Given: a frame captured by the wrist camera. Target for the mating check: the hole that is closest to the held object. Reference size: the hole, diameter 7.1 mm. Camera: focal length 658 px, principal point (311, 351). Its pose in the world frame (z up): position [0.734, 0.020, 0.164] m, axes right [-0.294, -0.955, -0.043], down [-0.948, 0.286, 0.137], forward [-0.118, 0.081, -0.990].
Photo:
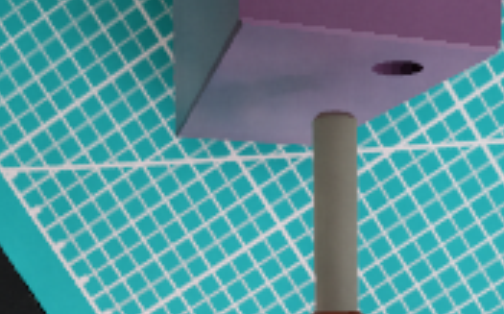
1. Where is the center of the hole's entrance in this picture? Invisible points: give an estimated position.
(397, 68)
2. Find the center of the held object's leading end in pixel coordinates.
(334, 114)
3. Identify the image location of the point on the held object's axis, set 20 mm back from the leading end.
(336, 253)
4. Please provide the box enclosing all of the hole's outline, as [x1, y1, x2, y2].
[371, 60, 423, 75]
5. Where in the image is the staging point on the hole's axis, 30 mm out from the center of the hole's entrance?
(391, 283)
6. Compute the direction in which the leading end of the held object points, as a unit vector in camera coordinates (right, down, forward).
[-0.02, -0.99, -0.12]
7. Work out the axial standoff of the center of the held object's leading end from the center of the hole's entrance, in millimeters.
5.8 mm
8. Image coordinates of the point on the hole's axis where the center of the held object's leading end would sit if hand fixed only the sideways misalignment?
(396, 111)
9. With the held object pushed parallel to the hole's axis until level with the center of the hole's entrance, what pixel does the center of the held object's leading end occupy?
(335, 73)
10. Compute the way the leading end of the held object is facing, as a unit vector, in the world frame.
[0.96, -0.28, -0.01]
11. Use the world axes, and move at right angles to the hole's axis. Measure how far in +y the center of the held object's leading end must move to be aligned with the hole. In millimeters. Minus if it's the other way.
-8.3
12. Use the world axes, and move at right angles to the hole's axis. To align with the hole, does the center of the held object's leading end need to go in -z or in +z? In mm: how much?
+z, 2.3 mm
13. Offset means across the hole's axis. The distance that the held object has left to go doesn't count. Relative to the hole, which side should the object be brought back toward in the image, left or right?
Right
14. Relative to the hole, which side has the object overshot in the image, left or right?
Left
